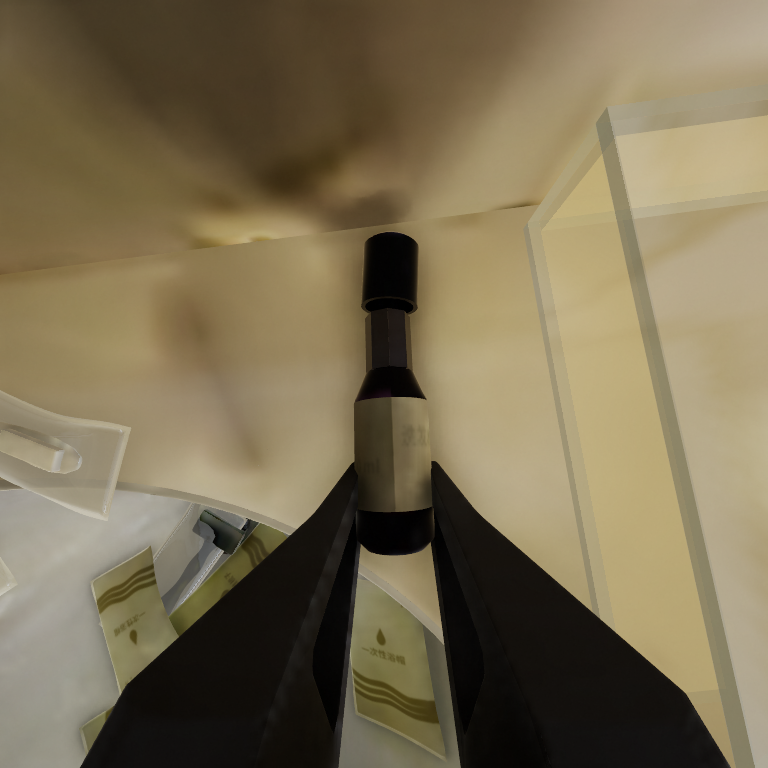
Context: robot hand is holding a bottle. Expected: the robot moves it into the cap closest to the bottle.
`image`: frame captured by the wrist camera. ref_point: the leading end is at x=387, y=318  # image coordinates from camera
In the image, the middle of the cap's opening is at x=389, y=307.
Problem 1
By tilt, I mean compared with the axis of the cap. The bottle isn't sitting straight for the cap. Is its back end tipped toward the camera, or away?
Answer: Toward

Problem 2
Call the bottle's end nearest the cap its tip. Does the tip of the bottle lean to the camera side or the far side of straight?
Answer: It leans to the far side, by 6°.

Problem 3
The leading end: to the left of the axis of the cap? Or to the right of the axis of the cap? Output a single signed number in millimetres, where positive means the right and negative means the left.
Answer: -0.6

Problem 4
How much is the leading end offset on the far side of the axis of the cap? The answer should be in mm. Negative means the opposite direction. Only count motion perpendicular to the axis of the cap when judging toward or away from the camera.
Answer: -0.4

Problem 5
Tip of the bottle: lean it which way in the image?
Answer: Right

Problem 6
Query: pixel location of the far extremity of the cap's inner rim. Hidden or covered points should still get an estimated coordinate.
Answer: x=388, y=315

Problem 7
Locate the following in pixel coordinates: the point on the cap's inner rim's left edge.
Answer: x=365, y=306

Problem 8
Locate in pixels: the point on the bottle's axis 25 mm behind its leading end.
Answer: x=389, y=383

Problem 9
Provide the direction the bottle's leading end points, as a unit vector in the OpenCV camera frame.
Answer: [-0.03, -0.98, 0.22]

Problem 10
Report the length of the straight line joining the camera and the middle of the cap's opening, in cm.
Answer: 11.9 cm

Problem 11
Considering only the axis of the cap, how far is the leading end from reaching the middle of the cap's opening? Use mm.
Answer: 4.2 mm

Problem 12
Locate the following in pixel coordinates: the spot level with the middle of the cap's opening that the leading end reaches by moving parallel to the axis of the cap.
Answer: x=387, y=307

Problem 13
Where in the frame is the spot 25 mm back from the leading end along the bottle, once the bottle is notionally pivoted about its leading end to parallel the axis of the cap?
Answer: x=385, y=385
